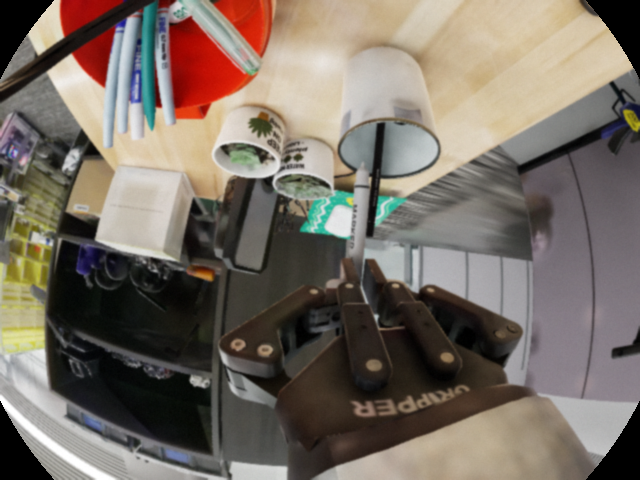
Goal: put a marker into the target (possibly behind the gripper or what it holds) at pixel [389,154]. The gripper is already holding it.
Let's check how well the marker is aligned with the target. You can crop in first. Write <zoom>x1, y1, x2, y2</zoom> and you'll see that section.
<zoom>230, 0, 470, 240</zoom>
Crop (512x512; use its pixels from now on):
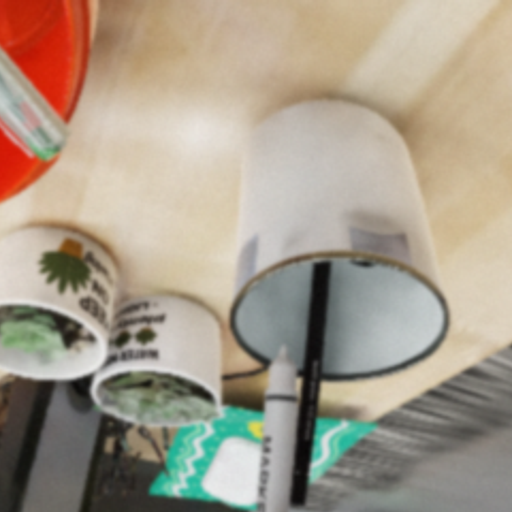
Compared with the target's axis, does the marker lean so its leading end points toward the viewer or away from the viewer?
toward
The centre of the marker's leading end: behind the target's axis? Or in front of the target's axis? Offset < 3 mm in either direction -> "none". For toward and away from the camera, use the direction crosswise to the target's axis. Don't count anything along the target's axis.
in front
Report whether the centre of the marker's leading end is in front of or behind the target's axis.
in front
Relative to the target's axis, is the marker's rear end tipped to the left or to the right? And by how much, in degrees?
3° left
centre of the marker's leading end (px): (283, 344)
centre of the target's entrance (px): (340, 330)
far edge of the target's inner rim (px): (337, 380)
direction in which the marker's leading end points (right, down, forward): [0.06, -0.99, -0.12]
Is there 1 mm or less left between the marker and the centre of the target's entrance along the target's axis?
no
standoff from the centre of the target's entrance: 9.2 mm
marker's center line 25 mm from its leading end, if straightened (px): (282, 415)
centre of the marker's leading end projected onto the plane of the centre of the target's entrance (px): (284, 321)
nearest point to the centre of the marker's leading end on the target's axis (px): (341, 353)
